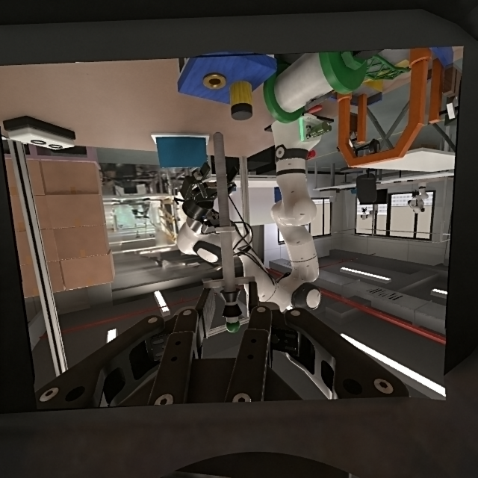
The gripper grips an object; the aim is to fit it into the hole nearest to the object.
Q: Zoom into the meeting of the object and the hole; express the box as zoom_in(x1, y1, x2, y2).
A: zoom_in(120, 50, 260, 190)
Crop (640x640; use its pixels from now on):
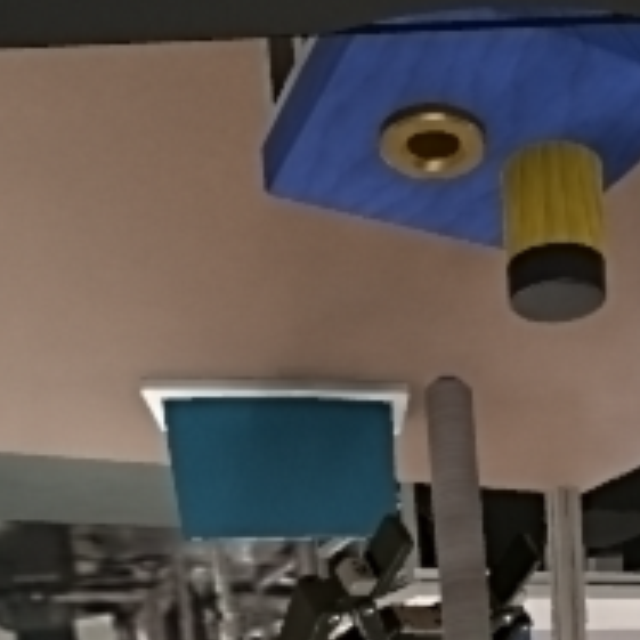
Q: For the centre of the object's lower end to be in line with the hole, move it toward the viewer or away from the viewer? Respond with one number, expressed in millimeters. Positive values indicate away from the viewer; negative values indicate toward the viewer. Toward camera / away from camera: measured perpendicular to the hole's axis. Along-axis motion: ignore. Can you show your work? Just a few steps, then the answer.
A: Leading end at (447, 381), hole at (433, 151)
Gap along the axis ≈ 33.0 mm
Pushed straight in, it lands at (433, 165)
Its miss has a component of 14.9 px away from the viewer
Scale that way ≈ 3.64 px/mm
Offset = 14.9 / 3.64 = 4.1 mm
Answer: -4.1
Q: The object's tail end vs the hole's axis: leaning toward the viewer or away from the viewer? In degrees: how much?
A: 8 degrees toward
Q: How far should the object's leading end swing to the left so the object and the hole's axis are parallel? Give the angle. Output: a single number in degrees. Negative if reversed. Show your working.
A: Leading end at (447, 381)
30 mm back along its center line: (461, 560)
If it were straight, that would be at (459, 567)
The difference has a component of 2.3 px to the right
At about 5.91 px/mm, that's 2.3 / 5.91 = 0.4 mm
Its tail end leans asin(0.4 / 30) = 1° that way, so its leading end points to the left
Answer: -1
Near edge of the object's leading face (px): (446, 370)
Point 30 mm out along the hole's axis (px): (447, 353)
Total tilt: 8 degrees
